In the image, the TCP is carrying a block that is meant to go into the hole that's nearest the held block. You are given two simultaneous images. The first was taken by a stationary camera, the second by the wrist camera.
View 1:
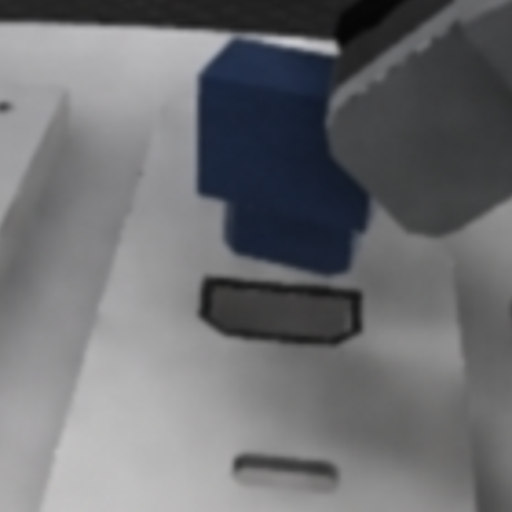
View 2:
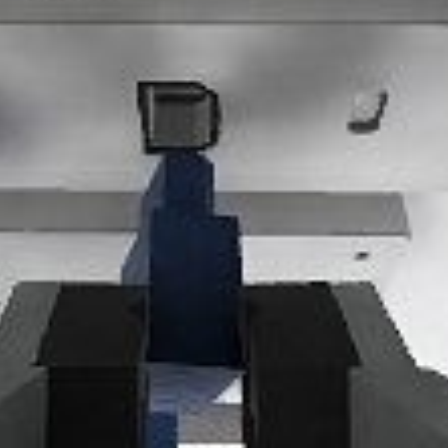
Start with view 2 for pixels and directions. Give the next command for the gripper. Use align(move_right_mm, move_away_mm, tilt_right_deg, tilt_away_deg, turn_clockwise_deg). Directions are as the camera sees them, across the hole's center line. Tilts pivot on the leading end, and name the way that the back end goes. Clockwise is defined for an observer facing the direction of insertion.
align(0.3, 0.3, -1, -1, -15)

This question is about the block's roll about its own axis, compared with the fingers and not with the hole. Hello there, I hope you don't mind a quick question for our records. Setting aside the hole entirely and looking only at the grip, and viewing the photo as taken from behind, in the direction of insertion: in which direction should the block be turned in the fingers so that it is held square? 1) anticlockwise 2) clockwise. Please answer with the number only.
1
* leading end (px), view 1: (289, 249)
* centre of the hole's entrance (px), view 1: (281, 311)
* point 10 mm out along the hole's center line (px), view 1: (287, 247)
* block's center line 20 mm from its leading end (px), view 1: (300, 107)
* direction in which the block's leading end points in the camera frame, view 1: [0.00, 0.66, 0.75]
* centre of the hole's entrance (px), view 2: (180, 120)
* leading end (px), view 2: (177, 180)
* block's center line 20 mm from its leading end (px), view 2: (175, 342)
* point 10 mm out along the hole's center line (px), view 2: (178, 183)
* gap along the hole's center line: 9.7 mm
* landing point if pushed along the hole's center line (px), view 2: (178, 119)
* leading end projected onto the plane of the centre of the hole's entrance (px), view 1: (284, 310)

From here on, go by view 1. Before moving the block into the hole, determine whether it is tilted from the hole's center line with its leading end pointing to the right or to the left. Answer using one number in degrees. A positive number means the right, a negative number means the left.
1
